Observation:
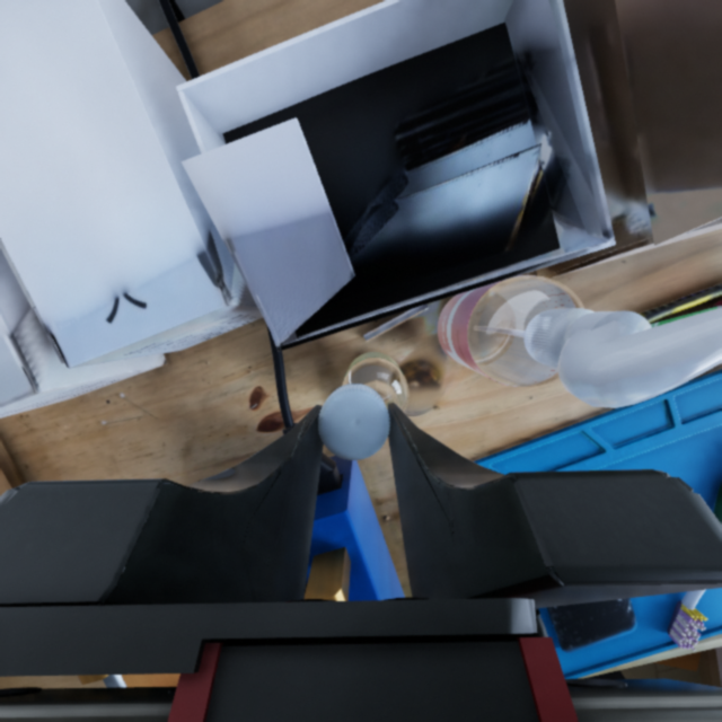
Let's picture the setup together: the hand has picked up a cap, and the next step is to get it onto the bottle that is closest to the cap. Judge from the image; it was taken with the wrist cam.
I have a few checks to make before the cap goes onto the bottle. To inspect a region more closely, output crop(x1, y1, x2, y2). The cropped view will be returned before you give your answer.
crop(300, 360, 450, 510)
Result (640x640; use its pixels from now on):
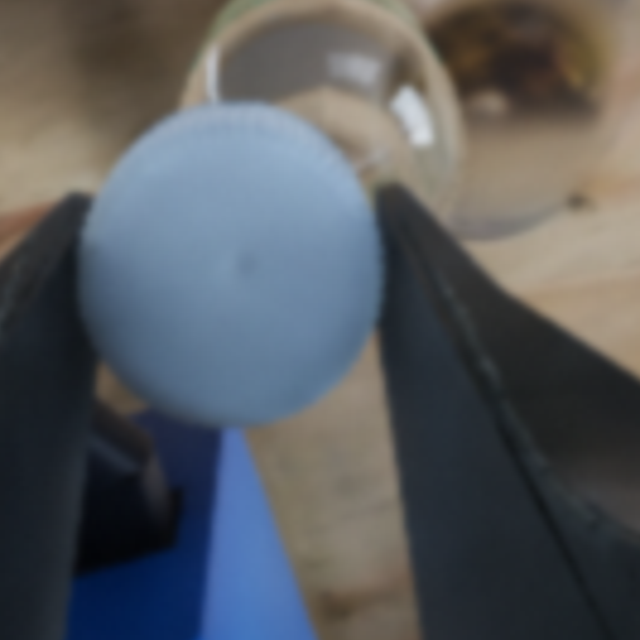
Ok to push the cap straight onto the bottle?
Not yet. Tilt the cap's back end 7° away from the camera, pivoting on its leading end. Shift the cap 11 mm right. Then push it straight on.
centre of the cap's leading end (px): (233, 235)
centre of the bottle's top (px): (324, 226)
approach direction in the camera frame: [0.02, -0.14, 0.99]
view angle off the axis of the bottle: 18°
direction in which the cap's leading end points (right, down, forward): [0.00, -0.02, 1.00]
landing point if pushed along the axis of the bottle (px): (235, 218)
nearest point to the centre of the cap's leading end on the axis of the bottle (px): (326, 243)
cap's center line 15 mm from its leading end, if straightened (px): (227, 279)
